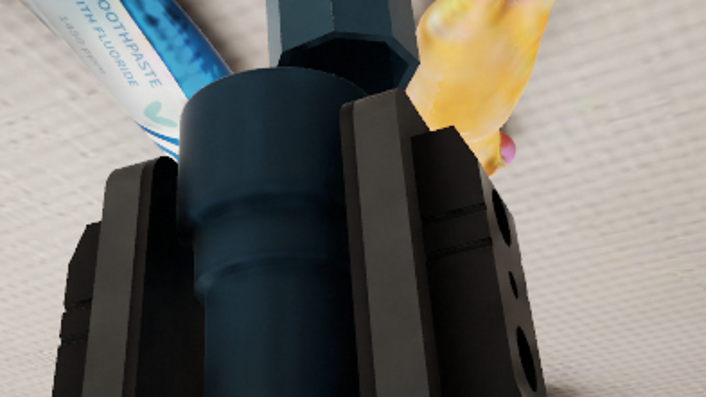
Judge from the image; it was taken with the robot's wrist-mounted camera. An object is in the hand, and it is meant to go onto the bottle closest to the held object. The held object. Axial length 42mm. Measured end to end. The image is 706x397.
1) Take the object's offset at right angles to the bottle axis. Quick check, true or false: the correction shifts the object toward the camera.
True

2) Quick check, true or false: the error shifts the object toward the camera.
False

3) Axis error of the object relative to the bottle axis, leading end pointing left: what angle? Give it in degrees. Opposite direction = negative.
+1

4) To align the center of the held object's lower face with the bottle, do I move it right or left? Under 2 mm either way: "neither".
right

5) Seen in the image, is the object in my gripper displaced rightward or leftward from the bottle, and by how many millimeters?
Leftward, 8.6 mm

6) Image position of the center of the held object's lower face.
(278, 116)

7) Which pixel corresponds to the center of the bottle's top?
(344, 74)

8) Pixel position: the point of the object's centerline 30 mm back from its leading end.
(293, 346)

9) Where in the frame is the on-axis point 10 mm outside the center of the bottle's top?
(349, 143)

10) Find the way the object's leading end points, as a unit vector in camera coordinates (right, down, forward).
[-0.06, -0.83, 0.56]

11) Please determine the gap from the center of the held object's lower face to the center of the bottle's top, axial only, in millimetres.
3.8 mm

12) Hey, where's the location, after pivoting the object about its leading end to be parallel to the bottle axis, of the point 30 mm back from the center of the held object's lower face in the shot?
(287, 347)
